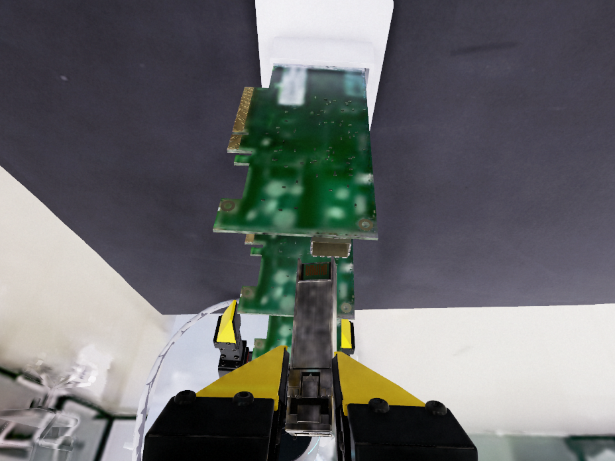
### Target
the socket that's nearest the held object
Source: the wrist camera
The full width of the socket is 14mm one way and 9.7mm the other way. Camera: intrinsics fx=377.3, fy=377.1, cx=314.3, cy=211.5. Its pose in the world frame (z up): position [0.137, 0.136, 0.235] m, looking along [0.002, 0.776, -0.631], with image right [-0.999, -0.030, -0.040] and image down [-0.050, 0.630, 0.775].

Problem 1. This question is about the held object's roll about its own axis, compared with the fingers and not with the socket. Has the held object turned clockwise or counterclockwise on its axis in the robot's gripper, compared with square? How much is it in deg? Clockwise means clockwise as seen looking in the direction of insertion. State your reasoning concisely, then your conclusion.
Across its leading end, its midline runs from (299,261) to (335,259)
Square in the fingers, that would run from (299,259) to (335,261)
So it's rolled about 13° counterclockwise
Final answer: Counterclockwise, 13 deg
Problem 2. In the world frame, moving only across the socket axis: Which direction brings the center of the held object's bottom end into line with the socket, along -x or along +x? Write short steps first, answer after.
Move right ≈ 4.8 mm, along [-1.00, -0.03, 0.00]
Move farther from the camera ≈ 1.7 mm, along [-0.03, 1.00, 0.00]
x: 4.8 × -1.0 + 1.7 × -0.03 = -4.9 mm
Final answer: -x
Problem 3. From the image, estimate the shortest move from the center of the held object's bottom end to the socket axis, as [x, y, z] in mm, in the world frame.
[-4.9, 1.5, 0.0]
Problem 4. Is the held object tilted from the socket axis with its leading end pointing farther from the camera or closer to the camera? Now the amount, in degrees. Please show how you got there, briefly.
If it were straight, the held object would be seen about 58° from end-on
It's seen about 62° from end-on
Its tail end leans 62 - 58 = 4° farther from the camera, so its leading end points closer to the camera
Final answer: Closer, 4 deg
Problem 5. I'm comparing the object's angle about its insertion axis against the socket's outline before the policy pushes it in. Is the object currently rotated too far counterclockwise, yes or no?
Yes.
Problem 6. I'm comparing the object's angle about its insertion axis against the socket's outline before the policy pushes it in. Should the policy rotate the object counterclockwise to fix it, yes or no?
No.
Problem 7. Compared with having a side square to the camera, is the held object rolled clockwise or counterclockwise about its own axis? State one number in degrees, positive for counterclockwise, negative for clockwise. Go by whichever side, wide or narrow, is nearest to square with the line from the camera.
+11
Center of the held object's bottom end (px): (317,260)
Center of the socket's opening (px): (330,249)
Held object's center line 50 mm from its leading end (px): (311,408)
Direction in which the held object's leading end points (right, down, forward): [0.04, -0.81, 0.58]
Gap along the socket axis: 6.3 mm
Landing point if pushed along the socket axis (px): (318,246)
